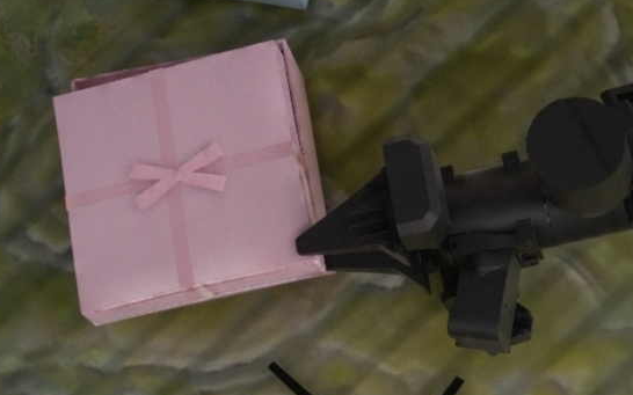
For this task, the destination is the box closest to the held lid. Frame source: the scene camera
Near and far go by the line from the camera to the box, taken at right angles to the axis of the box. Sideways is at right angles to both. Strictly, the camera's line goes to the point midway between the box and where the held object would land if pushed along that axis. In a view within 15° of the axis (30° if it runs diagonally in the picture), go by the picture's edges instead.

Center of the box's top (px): (192, 159)
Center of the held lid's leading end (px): (192, 189)
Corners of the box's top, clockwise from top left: (69, 80), (285, 34), (321, 241), (98, 286)
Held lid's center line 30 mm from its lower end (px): (179, 175)
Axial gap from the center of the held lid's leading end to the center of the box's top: 10.6 mm
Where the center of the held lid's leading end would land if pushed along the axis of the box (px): (195, 194)
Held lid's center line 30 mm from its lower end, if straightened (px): (183, 175)
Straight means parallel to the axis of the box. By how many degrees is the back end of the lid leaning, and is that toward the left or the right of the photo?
3°, toward the left.
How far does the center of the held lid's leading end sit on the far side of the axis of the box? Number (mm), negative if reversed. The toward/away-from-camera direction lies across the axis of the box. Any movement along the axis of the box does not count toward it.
-22.3
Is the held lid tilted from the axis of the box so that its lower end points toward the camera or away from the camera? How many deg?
Toward, 2°
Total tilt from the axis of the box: 4°
